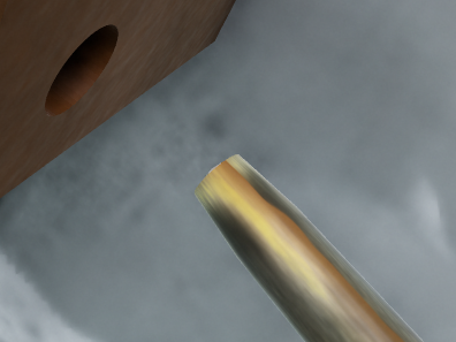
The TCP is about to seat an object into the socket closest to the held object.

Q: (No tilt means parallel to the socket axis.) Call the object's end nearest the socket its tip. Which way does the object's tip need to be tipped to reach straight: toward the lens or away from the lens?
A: Toward the lens, by 5°.
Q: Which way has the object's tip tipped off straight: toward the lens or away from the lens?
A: Away from the lens, by 5°.
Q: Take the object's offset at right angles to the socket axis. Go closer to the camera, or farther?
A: Closer.
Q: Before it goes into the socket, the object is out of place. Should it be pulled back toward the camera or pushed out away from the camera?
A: Pulled back
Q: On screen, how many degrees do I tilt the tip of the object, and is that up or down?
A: 12°, down
